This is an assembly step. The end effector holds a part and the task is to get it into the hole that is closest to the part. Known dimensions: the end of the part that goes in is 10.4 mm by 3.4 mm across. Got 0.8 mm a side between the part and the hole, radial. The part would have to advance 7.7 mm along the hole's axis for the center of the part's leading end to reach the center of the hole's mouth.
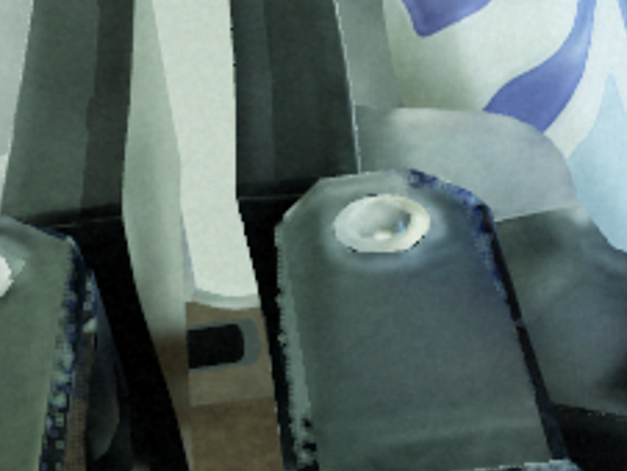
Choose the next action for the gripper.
Roll the part 11 deg counterclockwise, as seen from its tail end. Move the part 5.9 mm left and 4.5 mm away from the camera. Then slide it straight in.
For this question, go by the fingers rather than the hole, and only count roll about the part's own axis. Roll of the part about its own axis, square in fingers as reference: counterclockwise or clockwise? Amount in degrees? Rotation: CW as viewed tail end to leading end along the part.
Clockwise, 10 deg
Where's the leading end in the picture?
(237, 302)
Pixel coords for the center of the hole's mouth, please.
(175, 351)
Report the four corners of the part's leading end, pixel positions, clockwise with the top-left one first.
(182, 290), (298, 290), (294, 315), (176, 314)
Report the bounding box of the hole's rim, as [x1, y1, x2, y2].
[107, 322, 246, 380]
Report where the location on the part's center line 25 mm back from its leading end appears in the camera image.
(197, 48)
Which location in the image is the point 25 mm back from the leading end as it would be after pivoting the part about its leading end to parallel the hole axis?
(191, 48)
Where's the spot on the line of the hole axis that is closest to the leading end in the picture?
(161, 283)
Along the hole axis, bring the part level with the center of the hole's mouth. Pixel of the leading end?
(250, 371)
